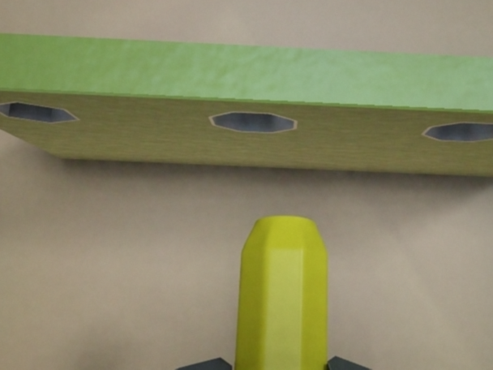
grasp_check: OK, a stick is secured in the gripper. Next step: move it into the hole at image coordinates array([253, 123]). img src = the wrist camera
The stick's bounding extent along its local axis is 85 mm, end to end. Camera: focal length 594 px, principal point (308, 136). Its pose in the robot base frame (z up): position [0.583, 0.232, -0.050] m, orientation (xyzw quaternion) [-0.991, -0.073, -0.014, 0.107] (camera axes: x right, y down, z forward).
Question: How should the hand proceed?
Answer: Swing the stick's rear end 10° further from the camera, pivoting on its leading end. Move the stick 8.6 mm to the left and 31.1 mm further from the camera. Then push it straight in.
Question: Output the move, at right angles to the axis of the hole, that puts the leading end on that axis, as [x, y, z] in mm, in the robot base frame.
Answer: [-9.6, -1.0, -30.8]
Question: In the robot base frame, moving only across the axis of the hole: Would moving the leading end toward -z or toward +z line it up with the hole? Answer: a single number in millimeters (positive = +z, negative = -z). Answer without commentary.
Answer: -30.8
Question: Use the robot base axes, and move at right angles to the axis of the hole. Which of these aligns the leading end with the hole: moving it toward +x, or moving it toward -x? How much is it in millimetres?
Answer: 9.6 mm -x
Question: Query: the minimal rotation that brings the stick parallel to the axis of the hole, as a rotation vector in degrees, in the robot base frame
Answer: [10, 1, -1]
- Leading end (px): (285, 222)
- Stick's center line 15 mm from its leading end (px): (283, 295)
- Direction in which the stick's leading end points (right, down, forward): [0.02, -0.93, 0.37]
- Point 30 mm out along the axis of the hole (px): (247, 236)
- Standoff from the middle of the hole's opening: 28.1 mm
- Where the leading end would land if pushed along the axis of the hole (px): (291, 92)
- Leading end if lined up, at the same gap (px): (247, 228)
